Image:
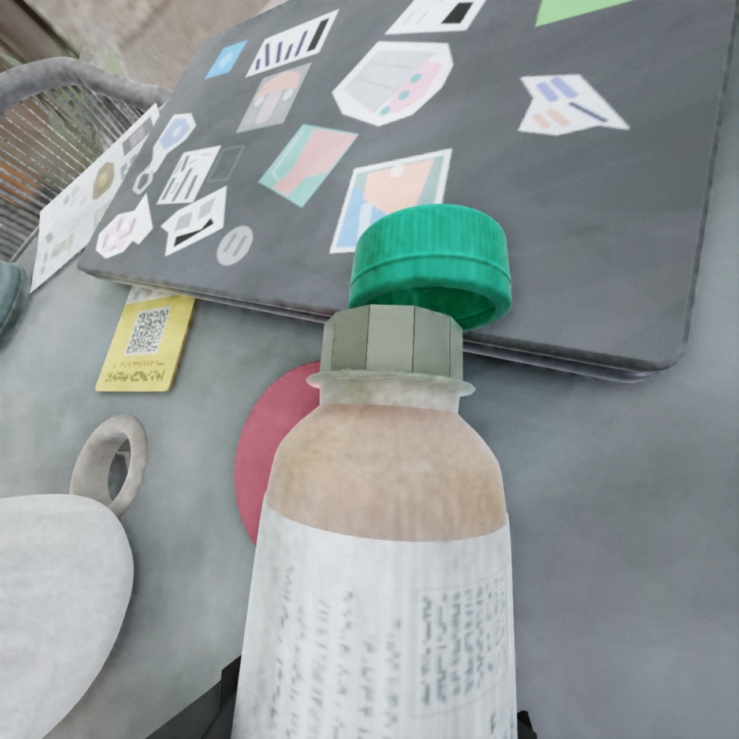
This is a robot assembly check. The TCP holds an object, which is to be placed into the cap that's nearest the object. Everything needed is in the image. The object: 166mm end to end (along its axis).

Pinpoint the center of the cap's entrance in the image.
[425, 315]

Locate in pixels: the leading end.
[391, 332]

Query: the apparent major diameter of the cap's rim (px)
135 px

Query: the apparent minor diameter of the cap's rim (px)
47 px

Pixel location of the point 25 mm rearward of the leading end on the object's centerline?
[387, 429]

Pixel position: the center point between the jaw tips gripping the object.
[374, 672]

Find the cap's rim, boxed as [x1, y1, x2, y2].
[360, 286, 495, 333]

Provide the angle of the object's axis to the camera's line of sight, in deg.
71°

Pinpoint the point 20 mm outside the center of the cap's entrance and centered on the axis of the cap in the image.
[423, 391]

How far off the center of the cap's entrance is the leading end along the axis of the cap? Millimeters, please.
5 mm

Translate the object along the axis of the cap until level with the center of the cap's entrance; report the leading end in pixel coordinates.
[392, 314]

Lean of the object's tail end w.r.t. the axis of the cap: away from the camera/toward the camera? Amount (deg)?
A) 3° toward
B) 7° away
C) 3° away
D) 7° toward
A

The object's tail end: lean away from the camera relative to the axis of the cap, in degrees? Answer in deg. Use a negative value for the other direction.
-3

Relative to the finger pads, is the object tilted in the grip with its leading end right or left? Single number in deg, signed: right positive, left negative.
-1
